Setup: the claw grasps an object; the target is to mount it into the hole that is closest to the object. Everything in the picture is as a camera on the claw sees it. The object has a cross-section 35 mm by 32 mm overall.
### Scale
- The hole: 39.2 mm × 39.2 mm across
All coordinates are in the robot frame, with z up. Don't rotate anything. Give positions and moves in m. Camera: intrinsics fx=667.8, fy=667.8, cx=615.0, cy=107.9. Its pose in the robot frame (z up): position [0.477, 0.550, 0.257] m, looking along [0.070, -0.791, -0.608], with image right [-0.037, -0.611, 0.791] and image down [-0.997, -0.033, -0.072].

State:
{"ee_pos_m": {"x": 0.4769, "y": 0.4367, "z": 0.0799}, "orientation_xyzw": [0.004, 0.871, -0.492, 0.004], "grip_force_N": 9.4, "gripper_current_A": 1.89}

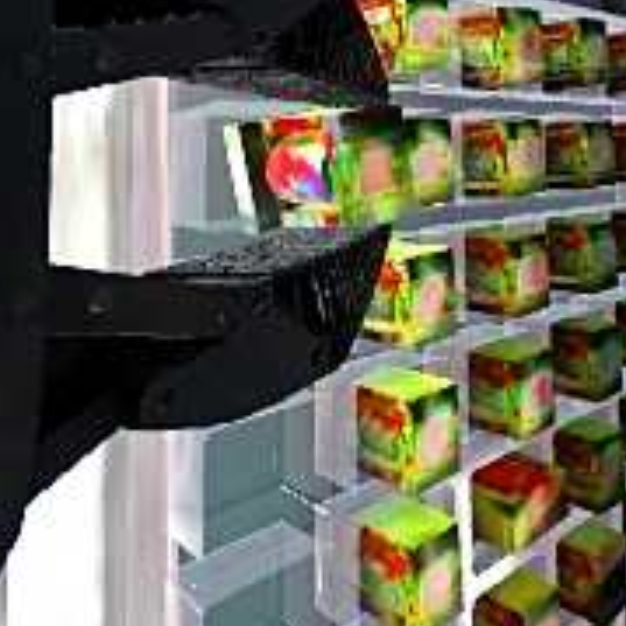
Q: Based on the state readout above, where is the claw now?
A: {"x": 0.4769, "y": 0.4367, "z": 0.0799}
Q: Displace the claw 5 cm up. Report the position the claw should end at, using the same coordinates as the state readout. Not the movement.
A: {"x": 0.4769, "y": 0.4367, "z": 0.1299}
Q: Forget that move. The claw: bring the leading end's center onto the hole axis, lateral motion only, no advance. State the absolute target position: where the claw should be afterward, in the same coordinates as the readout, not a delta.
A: {"x": 0.4775, "y": 0.4377, "z": 0.0799}
